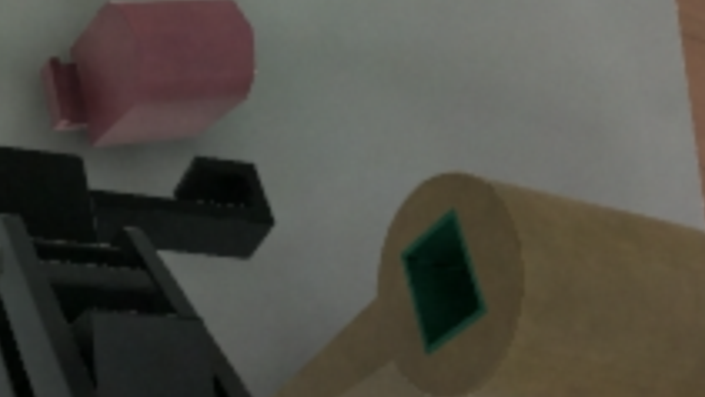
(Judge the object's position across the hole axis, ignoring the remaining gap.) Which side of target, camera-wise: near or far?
Far.
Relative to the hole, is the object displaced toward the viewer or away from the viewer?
Away from the viewer
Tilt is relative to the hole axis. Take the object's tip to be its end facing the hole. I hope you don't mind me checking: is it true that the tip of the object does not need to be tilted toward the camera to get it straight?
No
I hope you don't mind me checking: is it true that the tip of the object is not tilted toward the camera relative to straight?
Yes
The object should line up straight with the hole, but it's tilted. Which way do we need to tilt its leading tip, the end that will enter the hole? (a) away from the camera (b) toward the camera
b
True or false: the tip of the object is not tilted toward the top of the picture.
False
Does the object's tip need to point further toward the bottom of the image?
Yes
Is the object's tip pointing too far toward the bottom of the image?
No
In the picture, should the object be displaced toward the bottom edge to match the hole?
Yes
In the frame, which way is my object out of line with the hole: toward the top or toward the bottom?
top
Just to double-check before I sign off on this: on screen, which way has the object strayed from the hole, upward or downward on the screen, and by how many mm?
Upward, 4.5 mm
